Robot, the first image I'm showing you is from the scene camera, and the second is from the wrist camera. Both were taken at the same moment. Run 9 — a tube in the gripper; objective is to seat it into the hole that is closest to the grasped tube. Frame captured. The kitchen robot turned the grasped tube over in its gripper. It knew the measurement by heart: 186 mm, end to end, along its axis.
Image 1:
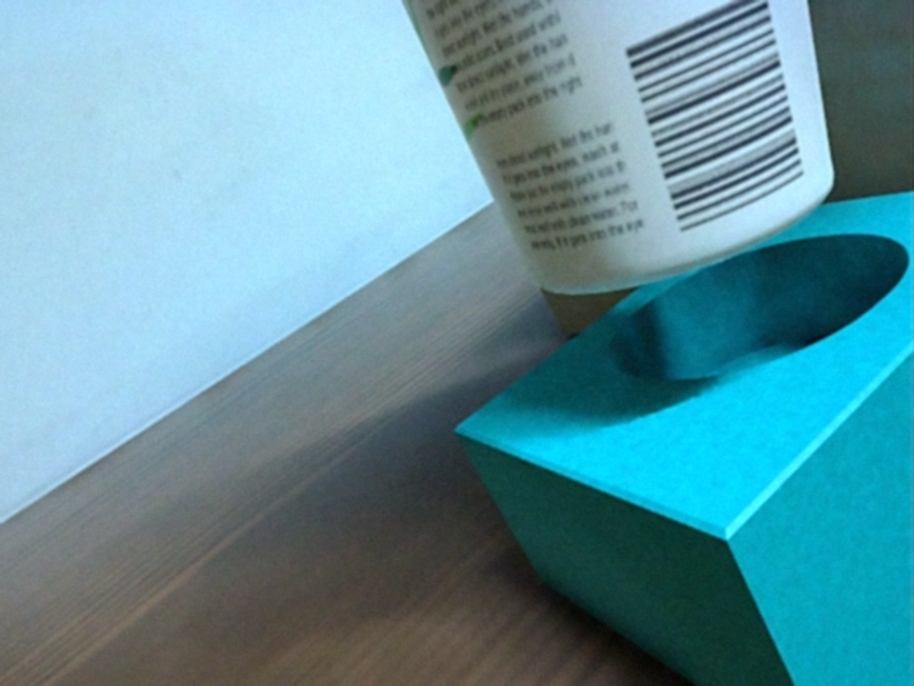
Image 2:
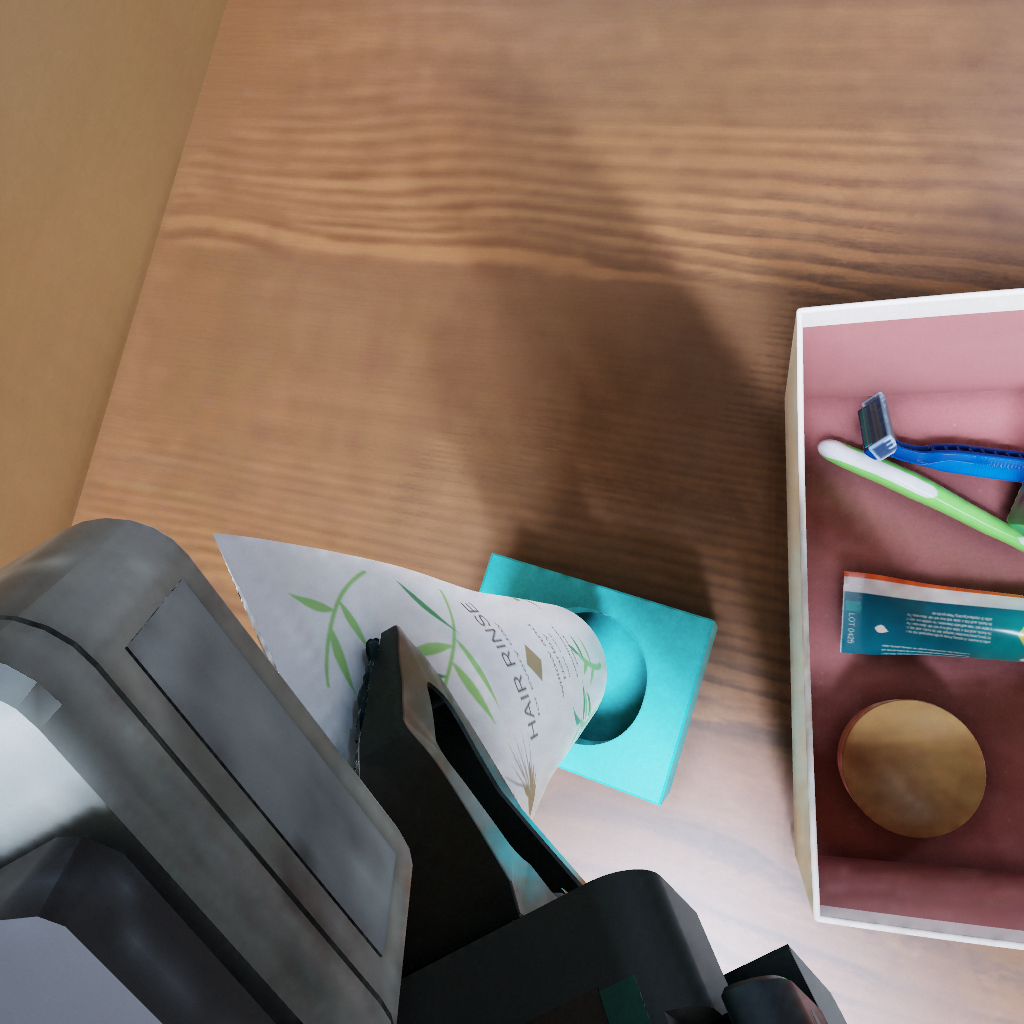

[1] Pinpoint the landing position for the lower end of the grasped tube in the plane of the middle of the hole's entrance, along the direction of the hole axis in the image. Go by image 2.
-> x=552, y=672
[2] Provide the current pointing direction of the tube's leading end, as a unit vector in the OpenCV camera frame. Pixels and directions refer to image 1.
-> [0.39, 0.87, 0.31]
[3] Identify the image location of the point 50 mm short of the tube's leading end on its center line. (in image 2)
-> x=510, y=681
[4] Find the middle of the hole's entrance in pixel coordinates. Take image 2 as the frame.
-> x=581, y=675
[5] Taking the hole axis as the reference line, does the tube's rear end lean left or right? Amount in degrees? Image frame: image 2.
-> right, 3°
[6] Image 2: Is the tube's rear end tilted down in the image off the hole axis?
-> yes
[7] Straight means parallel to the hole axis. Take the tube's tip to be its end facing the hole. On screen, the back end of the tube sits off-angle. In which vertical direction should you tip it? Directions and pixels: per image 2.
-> Up
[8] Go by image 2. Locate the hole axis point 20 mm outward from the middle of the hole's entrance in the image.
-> x=571, y=674
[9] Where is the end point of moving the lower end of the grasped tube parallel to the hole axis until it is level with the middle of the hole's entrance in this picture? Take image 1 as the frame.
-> x=714, y=335
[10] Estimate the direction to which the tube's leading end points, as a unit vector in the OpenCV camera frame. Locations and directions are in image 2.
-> [0.22, 0.12, 0.97]
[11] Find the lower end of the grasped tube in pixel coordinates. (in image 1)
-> x=669, y=230
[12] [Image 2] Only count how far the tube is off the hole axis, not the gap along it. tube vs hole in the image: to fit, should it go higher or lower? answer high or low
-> low
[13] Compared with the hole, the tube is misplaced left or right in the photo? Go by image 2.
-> Left
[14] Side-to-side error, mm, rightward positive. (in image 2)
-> -11.3 mm
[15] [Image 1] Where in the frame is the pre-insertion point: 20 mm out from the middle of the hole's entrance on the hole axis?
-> x=702, y=204
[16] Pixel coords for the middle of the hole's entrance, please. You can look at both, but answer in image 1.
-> x=742, y=302
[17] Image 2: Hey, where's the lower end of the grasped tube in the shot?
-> x=540, y=671
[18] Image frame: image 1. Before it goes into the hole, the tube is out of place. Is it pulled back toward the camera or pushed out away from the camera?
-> Pulled back
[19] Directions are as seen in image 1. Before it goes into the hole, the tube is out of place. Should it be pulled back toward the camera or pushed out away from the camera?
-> Pushed out
